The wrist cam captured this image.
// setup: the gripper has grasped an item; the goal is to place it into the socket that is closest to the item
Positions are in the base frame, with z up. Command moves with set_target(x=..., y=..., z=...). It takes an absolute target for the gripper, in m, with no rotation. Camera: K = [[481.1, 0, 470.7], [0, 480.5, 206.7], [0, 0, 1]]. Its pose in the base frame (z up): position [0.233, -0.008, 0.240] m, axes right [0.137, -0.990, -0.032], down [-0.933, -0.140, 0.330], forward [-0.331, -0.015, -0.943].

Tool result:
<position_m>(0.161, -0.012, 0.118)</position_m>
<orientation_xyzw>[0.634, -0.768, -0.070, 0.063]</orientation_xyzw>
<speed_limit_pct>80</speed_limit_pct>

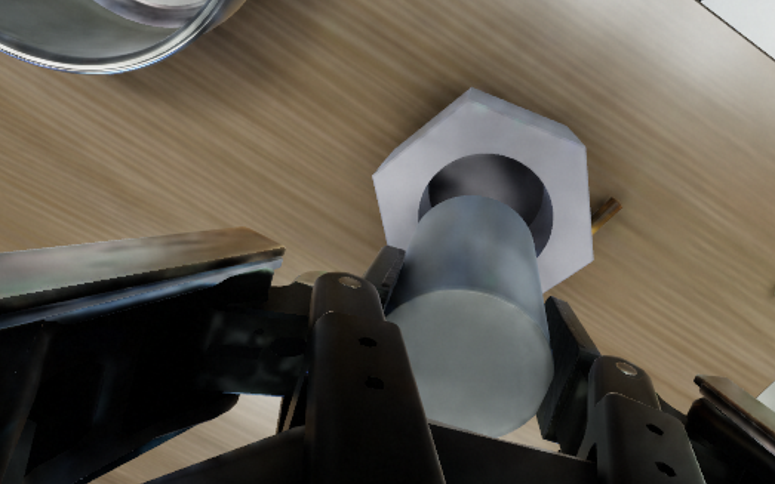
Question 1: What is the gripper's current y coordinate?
-0.012
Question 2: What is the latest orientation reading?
[0.634, -0.768, -0.070, 0.063]
